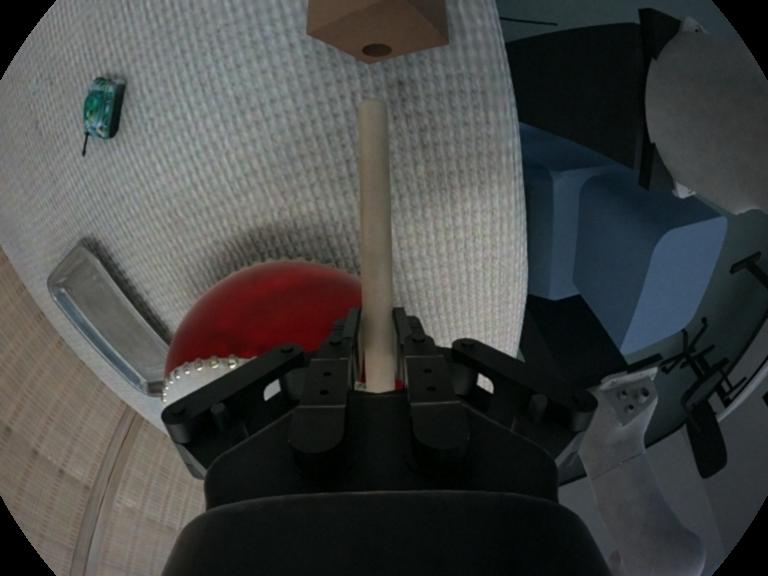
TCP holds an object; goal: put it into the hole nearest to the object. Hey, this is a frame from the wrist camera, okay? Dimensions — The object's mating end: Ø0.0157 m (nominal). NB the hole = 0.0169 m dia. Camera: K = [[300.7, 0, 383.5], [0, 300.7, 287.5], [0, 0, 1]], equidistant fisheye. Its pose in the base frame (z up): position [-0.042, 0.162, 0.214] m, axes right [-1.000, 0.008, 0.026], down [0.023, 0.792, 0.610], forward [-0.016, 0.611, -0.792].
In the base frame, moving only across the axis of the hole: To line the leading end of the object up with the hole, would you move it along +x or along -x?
-x
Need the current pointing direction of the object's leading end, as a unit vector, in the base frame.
[0.01, -0.86, -0.51]
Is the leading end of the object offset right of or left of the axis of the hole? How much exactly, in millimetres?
Left, 3 mm
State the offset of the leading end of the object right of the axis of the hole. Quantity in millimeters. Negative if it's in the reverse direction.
-3
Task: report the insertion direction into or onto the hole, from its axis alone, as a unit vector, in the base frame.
[0.00, -0.93, -0.37]
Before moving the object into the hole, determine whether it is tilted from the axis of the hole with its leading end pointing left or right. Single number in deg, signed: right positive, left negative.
-1
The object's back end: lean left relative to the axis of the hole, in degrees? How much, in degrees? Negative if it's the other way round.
-1
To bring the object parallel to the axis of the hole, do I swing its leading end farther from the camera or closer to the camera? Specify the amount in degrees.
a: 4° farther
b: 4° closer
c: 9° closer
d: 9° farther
c
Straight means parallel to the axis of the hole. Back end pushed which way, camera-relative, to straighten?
Away from the camera.
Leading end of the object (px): (372, 103)
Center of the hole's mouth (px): (377, 50)
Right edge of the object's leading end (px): (386, 103)
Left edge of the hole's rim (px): (361, 50)
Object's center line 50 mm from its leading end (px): (375, 191)
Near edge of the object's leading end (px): (372, 96)
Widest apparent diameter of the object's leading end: 28 px
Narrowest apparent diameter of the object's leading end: 12 px
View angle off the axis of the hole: 61°
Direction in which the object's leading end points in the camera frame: [-0.03, -0.99, -0.12]
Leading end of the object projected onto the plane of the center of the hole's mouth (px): (372, 49)
